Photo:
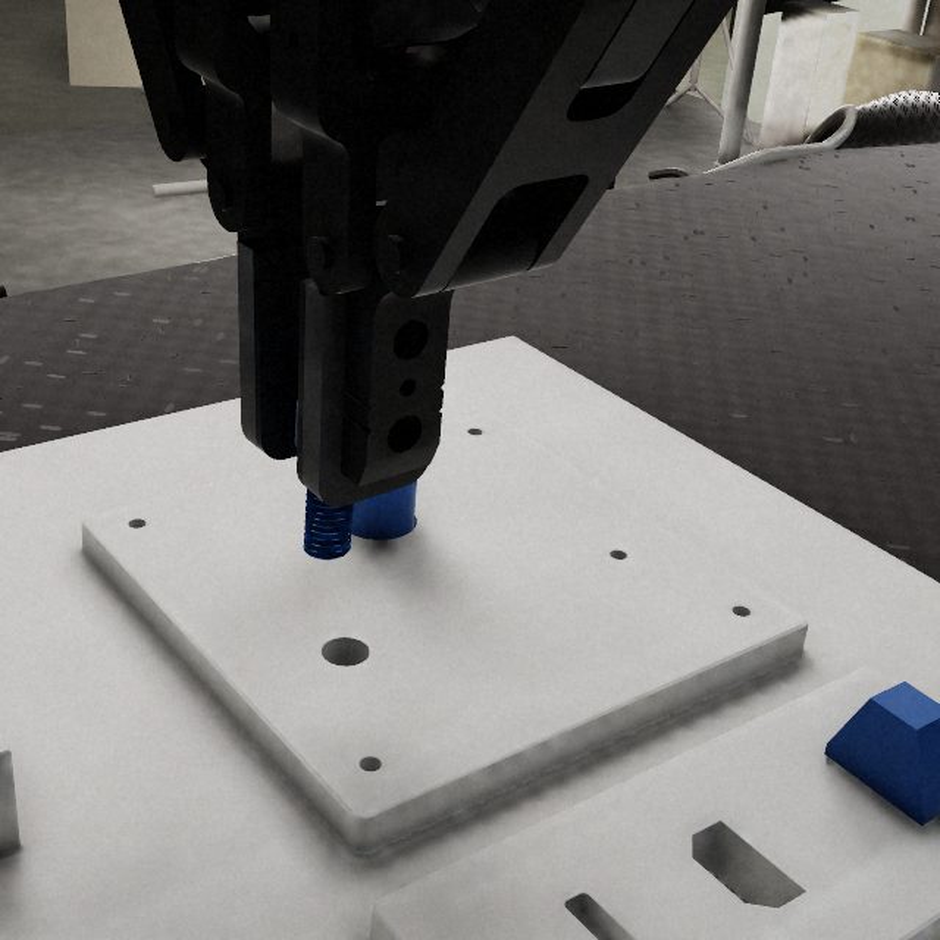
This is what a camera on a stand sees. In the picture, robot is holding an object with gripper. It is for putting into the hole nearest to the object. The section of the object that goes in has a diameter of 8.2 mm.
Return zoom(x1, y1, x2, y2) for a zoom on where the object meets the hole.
zoom(180, 460, 480, 760)
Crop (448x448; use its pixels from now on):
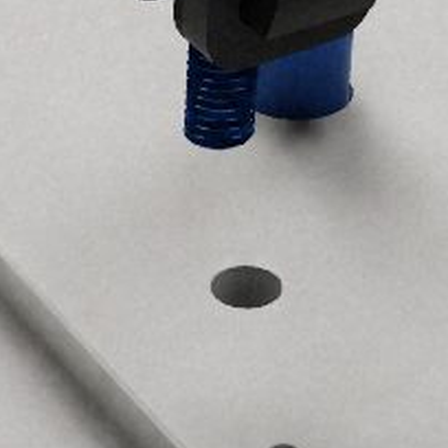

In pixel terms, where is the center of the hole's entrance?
(246,286)

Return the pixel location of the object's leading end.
(218,133)

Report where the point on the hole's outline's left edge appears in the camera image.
(210,285)

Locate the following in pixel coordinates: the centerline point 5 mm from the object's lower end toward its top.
(220,96)

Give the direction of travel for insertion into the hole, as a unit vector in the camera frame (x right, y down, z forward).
[-0.08, 0.88, 0.48]

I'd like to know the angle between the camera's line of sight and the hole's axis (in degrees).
54

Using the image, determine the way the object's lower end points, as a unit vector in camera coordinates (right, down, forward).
[-0.10, 0.88, 0.47]

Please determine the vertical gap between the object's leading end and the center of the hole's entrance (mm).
27.2

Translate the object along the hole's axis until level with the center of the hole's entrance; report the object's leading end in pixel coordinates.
(211,322)

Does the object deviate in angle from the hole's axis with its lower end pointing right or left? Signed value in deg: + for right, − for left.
-1

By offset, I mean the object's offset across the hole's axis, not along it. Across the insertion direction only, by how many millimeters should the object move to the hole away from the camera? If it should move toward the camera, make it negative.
+7.6 mm

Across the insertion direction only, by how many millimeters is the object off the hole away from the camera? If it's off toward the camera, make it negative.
-7.6 mm

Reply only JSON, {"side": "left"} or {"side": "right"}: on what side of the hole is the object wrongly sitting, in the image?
{"side": "left"}

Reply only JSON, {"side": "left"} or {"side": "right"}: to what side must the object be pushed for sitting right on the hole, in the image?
{"side": "right"}

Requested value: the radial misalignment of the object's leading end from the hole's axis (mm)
8.7
